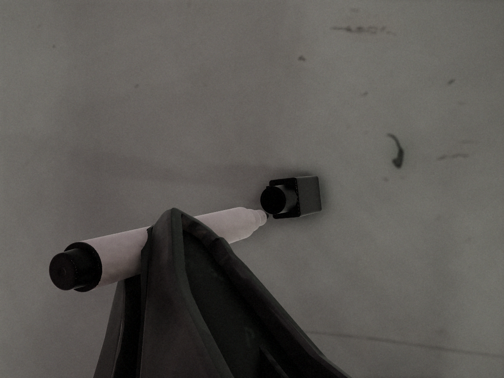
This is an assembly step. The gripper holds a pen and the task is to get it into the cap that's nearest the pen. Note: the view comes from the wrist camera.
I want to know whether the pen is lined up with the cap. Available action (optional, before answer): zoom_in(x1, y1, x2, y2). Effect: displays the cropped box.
zoom_in(210, 160, 310, 260)
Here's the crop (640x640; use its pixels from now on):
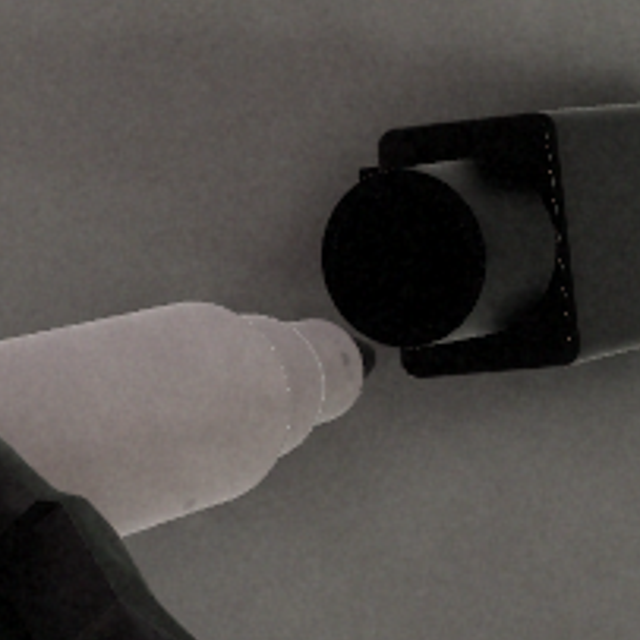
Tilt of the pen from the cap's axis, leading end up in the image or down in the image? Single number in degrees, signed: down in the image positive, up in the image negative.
-1
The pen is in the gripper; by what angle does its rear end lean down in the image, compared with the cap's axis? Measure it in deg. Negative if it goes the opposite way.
1
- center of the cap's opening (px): [401, 258]
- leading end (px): [361, 357]
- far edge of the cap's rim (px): [336, 271]
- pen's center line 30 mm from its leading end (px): [74, 436]
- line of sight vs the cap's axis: 24 deg
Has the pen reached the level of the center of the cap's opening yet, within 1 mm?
no
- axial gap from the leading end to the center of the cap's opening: 8 mm
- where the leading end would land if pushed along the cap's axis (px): [421, 344]
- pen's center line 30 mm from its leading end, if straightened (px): [71, 421]
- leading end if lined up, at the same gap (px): [340, 269]
